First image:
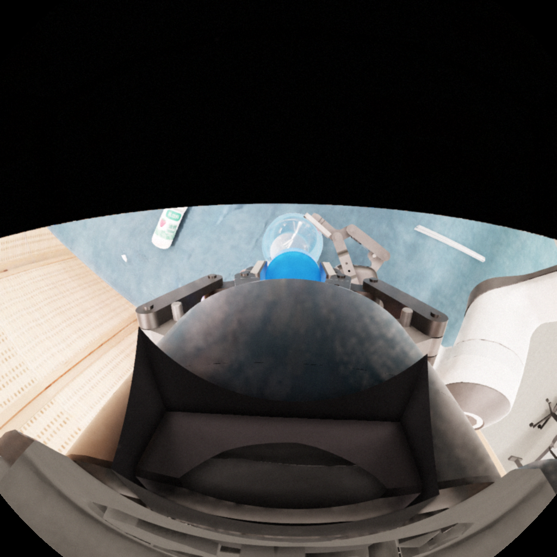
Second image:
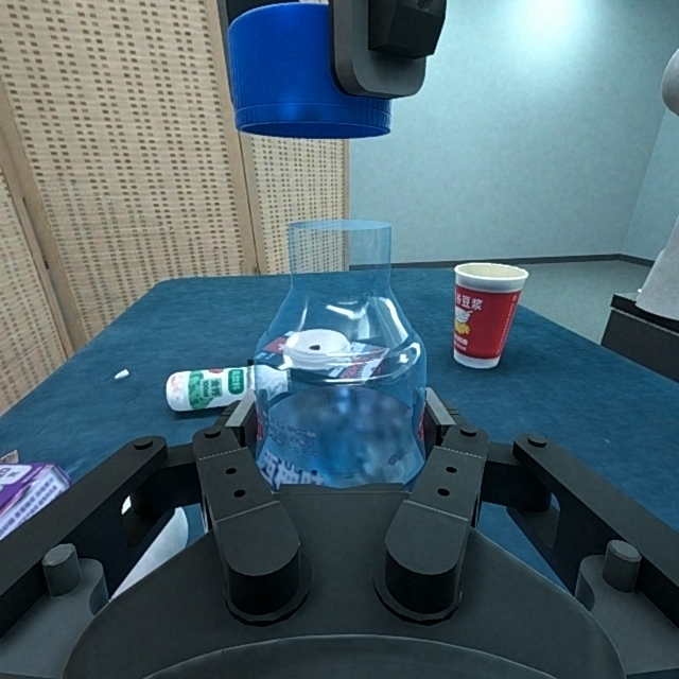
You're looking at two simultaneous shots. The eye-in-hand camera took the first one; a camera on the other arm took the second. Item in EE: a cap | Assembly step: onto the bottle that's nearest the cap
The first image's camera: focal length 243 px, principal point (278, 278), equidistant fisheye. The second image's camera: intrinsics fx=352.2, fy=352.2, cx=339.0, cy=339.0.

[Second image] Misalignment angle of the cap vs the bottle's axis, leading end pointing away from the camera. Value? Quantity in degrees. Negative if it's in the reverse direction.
+1
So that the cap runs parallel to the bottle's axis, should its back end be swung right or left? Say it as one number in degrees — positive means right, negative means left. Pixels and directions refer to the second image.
-1
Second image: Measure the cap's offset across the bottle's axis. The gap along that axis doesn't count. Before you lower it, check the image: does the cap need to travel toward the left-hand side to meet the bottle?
No
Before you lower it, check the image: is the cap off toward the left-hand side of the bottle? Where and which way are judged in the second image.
Yes
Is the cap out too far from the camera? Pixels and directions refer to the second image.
No
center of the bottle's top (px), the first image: (289, 252)
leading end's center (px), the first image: (293, 273)
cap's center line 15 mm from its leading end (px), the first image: (293, 278)
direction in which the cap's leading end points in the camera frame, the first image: [0.07, -0.25, 0.97]
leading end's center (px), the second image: (314, 132)
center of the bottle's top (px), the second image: (340, 223)
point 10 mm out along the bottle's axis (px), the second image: (339, 190)
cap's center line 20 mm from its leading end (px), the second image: (312, 37)
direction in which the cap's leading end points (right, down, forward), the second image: [-0.01, 0.91, 0.42]
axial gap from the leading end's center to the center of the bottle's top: 25 mm
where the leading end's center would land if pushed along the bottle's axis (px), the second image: (317, 228)
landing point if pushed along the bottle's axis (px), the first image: (294, 266)
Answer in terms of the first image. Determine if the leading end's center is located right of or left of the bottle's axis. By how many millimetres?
right, 5 mm
